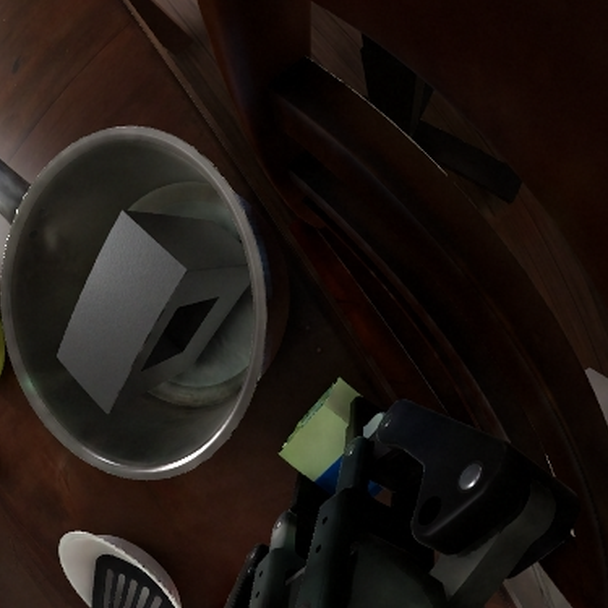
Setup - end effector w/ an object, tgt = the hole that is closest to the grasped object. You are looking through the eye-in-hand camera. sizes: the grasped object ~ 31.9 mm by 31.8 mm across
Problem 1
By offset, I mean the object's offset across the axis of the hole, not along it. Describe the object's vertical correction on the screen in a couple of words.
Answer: Move it down
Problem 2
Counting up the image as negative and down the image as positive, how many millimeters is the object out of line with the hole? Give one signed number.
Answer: -10.8 mm
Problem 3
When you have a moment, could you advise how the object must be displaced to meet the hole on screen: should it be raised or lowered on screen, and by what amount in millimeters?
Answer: Lowered, 10.8 mm
